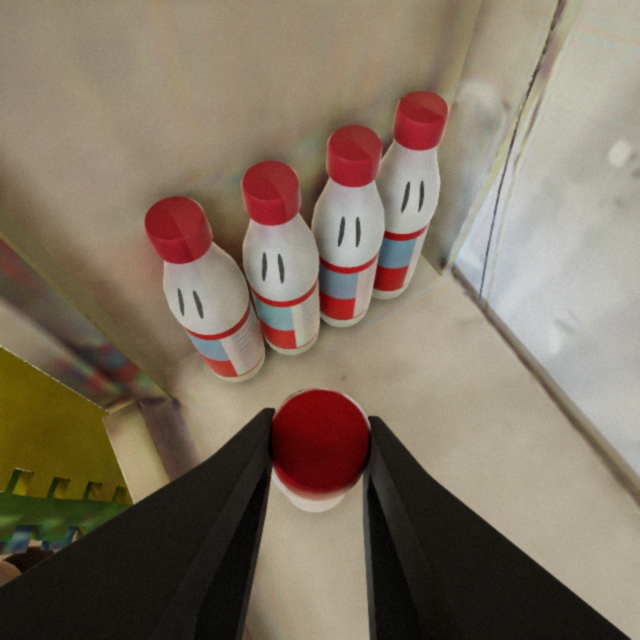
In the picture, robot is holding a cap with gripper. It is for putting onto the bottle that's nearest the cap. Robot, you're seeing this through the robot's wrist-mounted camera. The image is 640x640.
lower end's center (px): (319, 448)
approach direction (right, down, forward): [0.00, 0.45, 0.89]
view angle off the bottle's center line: 14 degrees
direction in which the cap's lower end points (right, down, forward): [-0.02, 0.45, 0.89]
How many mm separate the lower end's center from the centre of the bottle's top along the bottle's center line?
Can't tell exactly from nearly end-on: probably 15 to 31 mm. A look from the side would help.
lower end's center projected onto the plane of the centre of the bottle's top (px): (319, 462)
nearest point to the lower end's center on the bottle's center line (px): (307, 400)
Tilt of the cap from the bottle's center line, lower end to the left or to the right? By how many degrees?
left, 1 degree
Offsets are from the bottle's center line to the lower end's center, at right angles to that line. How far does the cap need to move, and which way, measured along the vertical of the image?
12.7 mm toward the top
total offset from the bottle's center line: 13.1 mm
